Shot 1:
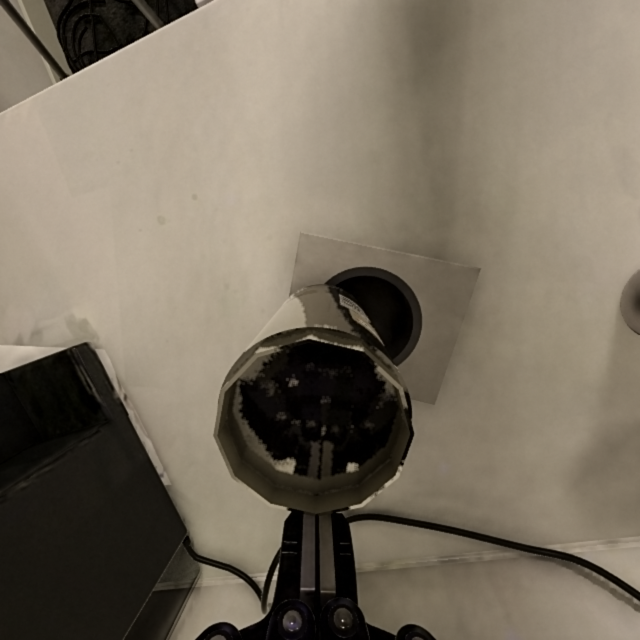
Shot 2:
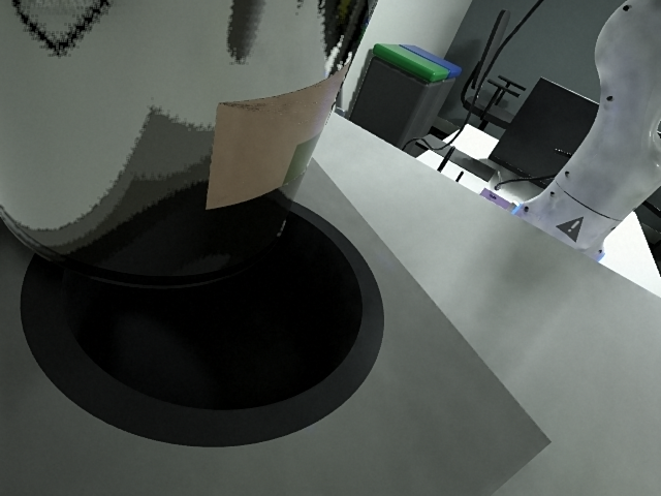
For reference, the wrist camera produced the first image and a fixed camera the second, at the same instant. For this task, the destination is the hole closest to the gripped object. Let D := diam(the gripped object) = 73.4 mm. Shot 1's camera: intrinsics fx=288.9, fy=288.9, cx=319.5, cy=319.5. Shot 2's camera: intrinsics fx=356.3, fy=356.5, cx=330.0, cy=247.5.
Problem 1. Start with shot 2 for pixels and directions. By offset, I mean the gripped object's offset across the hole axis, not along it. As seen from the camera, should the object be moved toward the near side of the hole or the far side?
near

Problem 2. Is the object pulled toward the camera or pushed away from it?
pushed

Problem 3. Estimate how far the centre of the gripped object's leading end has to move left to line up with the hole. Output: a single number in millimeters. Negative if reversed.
-21

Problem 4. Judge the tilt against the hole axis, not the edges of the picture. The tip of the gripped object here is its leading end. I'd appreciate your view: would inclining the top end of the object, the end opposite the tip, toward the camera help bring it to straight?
No

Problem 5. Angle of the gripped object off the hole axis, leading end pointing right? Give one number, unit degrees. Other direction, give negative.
-3

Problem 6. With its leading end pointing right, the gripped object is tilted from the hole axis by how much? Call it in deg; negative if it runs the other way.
-3

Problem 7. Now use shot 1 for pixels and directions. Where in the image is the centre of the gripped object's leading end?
(321, 330)

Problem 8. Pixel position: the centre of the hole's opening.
(363, 323)

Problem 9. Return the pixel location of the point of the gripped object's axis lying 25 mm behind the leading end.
(320, 340)

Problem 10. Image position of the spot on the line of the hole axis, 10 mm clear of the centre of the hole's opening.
(364, 326)

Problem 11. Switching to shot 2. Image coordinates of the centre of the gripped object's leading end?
(163, 185)

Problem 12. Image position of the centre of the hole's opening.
(233, 271)

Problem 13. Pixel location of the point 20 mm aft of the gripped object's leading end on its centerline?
(169, 124)

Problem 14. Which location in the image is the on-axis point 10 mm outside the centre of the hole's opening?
(239, 244)

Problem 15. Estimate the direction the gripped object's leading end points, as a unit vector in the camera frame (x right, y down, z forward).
[-0.38, 0.66, 0.65]

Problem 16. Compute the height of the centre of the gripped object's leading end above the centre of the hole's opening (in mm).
7

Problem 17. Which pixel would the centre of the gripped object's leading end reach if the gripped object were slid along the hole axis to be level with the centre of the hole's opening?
(162, 203)

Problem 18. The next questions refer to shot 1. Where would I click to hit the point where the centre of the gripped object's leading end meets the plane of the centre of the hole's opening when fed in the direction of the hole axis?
(322, 328)
